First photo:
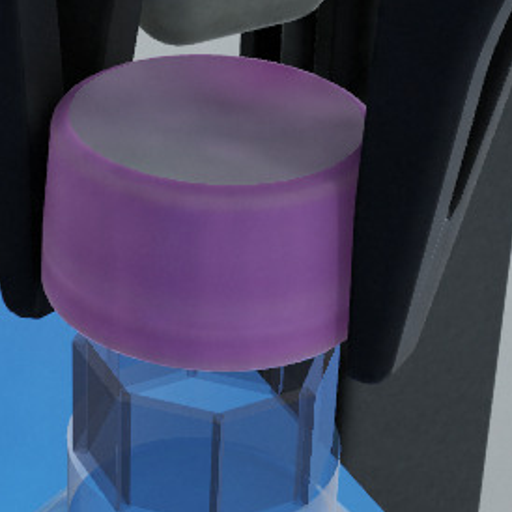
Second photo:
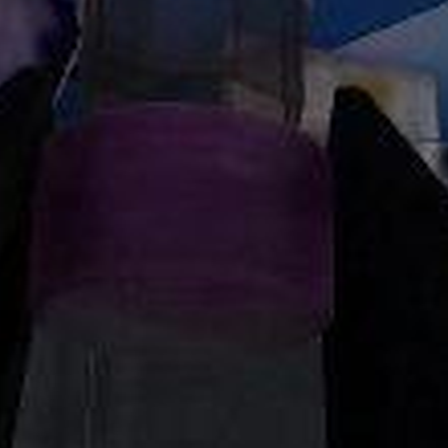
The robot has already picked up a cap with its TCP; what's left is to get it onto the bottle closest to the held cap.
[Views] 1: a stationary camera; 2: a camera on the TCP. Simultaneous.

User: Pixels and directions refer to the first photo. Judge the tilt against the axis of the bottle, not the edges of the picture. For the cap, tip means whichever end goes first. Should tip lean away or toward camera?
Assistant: away
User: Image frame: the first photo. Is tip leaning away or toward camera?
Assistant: toward
